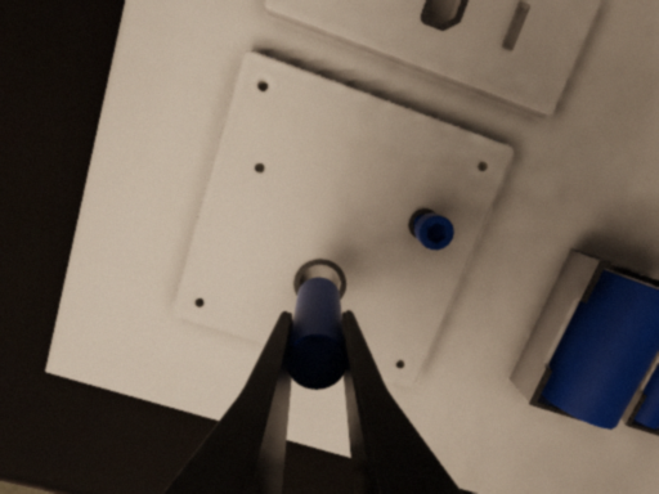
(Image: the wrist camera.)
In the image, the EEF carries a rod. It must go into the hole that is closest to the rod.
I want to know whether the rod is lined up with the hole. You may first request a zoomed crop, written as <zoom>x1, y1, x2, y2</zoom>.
<zoom>220, 230, 400, 410</zoom>
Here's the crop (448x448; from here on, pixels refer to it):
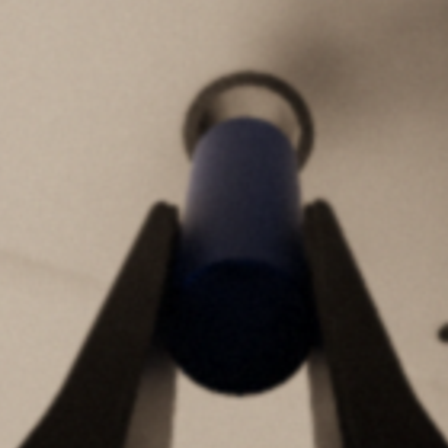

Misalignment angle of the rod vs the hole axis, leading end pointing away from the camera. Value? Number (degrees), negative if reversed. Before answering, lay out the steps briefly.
Leading end at (244, 166)
30 mm back along its center line: (242, 250)
If it were straight, that would be at (244, 247)
The difference has a component of 3.0 px away from the camera
At about 7.51 px/mm, that's 3.0 / 7.51 = 0.4 mm
Its back end leans asin(0.4 / 30) = 1° that way, so its leading end points toward the camera
So: -1
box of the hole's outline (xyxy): [197, 85, 299, 183]
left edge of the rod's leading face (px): (192, 165)
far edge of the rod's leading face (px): (244, 215)
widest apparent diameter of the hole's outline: 102 px
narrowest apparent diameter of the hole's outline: 96 px
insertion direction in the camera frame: [-0.02, -0.22, 0.98]
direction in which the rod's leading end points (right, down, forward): [-0.01, -0.23, 0.97]
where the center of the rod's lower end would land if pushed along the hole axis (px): (245, 134)
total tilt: 1°
